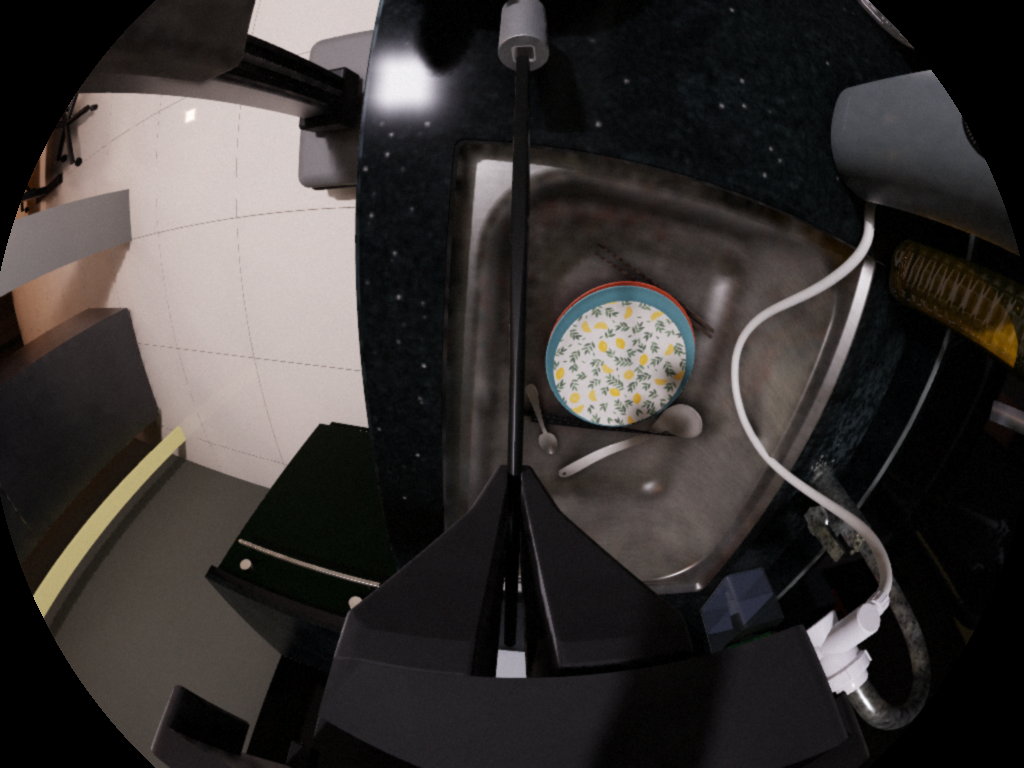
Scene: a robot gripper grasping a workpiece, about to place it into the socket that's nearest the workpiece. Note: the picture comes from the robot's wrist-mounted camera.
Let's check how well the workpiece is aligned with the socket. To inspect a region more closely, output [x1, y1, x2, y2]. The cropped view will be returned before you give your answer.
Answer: [470, 0, 570, 100]
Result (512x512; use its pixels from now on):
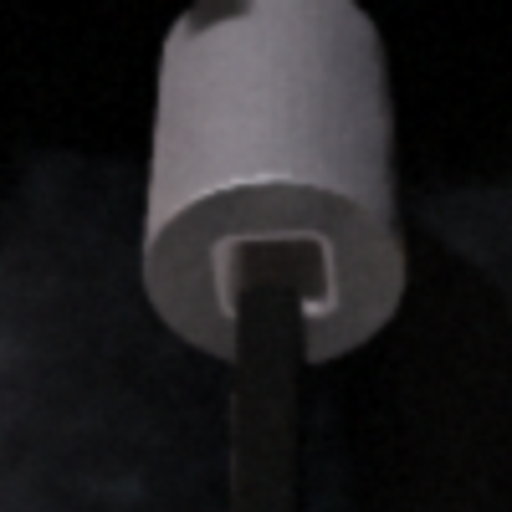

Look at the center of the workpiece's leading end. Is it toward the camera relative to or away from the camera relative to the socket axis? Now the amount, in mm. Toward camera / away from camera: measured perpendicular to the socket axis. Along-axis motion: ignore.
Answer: Toward, 4 mm

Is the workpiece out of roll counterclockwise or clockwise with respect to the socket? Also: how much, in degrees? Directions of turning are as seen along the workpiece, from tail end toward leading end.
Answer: Unclear from this view: probably between 16° clockwise and 12° counterclockwise. A closer look or another angle would help.

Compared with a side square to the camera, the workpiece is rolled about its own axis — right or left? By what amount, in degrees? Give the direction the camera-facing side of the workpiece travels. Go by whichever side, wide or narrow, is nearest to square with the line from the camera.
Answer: Can't tell exactly from this view: probably between 30° left and 2° left. I'd look again from closer, or from another side.
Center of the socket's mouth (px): [274, 276]
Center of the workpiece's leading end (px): [271, 305]
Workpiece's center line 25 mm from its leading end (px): [269, 451]
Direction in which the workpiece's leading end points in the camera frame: [0.02, -1.00, 0.09]
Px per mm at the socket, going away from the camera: 7.5
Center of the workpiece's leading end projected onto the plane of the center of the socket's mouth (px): [271, 246]
